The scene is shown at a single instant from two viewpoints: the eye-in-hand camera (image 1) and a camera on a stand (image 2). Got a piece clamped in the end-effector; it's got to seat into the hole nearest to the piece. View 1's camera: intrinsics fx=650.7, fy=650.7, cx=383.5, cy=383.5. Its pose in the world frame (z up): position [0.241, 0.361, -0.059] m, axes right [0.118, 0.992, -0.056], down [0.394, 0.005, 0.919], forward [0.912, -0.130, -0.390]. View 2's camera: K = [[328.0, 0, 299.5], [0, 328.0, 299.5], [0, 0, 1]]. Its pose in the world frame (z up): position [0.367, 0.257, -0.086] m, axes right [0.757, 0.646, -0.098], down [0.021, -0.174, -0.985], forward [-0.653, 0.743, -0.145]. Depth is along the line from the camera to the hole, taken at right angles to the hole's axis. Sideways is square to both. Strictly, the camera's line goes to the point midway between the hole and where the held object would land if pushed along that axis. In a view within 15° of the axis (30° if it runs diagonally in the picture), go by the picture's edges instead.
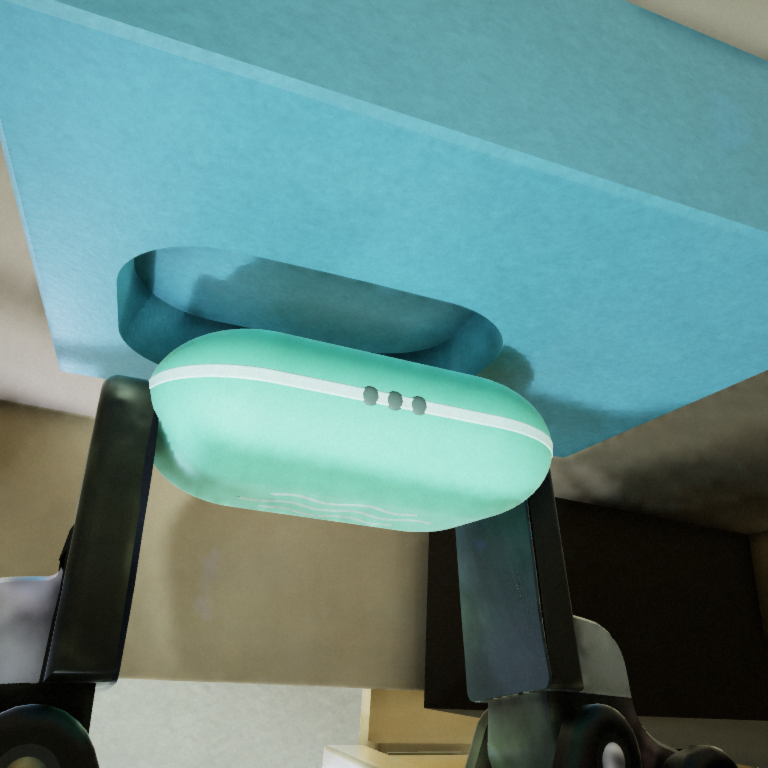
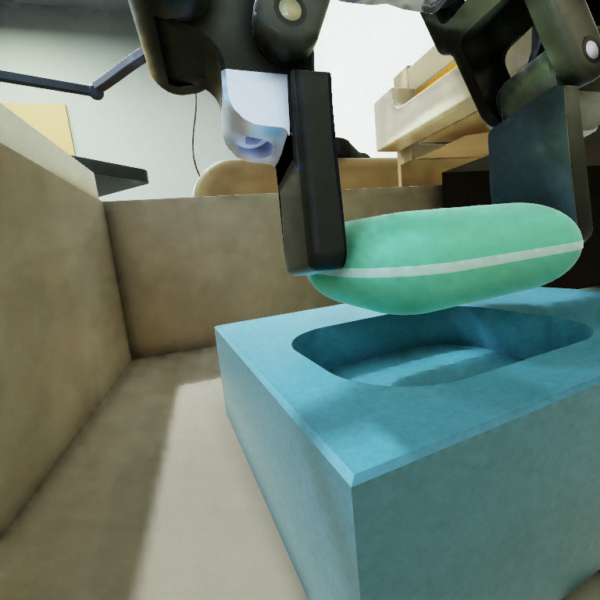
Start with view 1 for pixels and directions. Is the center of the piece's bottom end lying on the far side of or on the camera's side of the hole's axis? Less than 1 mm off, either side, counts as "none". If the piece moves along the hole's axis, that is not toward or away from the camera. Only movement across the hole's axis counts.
Camera's side

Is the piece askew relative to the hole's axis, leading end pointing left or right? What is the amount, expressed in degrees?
Right, 1°

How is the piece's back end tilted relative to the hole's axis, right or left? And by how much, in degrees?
Left, 1°

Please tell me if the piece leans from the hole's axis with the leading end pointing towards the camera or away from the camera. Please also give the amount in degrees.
Towards, 1°
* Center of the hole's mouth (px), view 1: (308, 345)
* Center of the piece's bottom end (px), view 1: (351, 381)
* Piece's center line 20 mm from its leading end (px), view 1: (338, 502)
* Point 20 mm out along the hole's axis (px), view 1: (296, 457)
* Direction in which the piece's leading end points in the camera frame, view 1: [0.08, -0.93, 0.37]
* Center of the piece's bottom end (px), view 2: (433, 296)
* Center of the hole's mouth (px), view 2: (428, 332)
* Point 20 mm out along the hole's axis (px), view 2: (424, 247)
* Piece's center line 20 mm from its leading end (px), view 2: (431, 216)
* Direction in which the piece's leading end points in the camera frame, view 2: [0.10, 0.98, 0.18]
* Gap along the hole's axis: 7.2 mm
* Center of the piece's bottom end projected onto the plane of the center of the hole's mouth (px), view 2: (434, 324)
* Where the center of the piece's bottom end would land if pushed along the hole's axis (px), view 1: (354, 342)

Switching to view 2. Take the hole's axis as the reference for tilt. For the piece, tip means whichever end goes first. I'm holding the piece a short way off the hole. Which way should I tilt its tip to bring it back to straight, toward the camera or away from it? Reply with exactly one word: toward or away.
toward

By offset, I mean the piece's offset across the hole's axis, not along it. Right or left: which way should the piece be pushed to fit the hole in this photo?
It should be pushed to the left.

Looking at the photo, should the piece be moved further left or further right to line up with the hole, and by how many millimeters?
Further left, 1.5 mm
